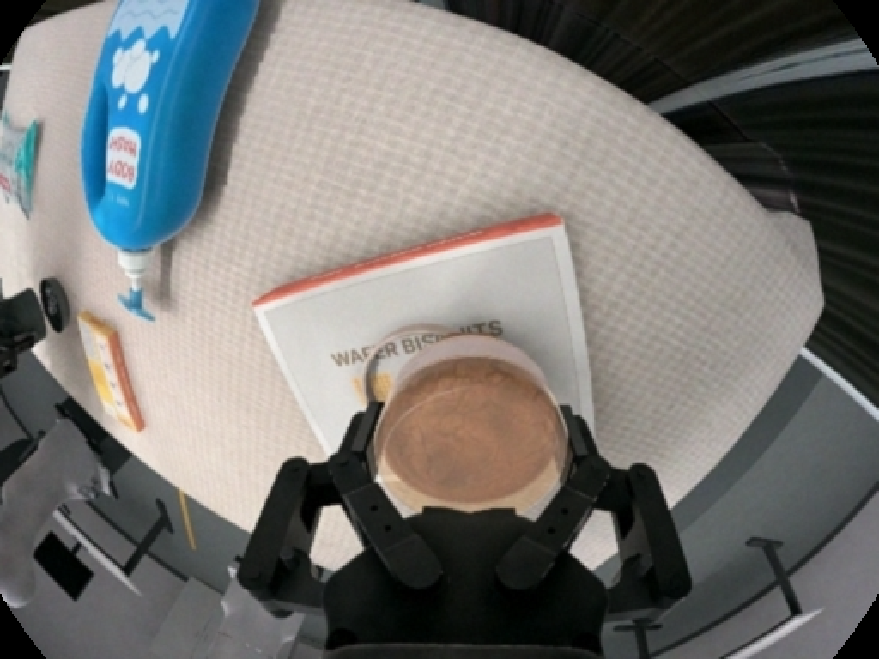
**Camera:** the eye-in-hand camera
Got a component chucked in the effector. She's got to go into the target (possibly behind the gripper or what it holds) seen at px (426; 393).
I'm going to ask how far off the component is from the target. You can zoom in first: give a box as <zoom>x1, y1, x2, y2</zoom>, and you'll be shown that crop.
<zoom>330, 210, 720, 600</zoom>
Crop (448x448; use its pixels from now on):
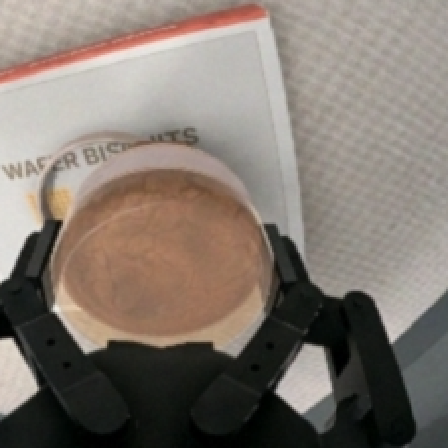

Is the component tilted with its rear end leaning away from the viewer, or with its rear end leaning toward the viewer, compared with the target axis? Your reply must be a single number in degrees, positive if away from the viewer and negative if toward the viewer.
-6.7

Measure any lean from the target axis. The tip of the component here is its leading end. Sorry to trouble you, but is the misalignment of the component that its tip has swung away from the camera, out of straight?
Yes

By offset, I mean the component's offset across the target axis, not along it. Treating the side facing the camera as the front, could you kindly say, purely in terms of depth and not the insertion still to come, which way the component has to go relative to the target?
Toward the back

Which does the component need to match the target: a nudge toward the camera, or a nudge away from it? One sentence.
It needs a nudge away from the camera.

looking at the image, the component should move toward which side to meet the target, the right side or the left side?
the left side

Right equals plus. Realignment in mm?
-25 mm

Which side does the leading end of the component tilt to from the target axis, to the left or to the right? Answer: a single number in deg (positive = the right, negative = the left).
-2.1
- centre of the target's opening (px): (111, 210)
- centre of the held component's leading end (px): (160, 212)
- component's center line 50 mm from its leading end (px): (161, 273)
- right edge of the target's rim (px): (185, 222)
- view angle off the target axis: 35.6°
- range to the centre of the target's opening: 21.3 cm
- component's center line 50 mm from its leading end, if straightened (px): (154, 284)
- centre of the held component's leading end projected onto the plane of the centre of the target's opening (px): (161, 202)
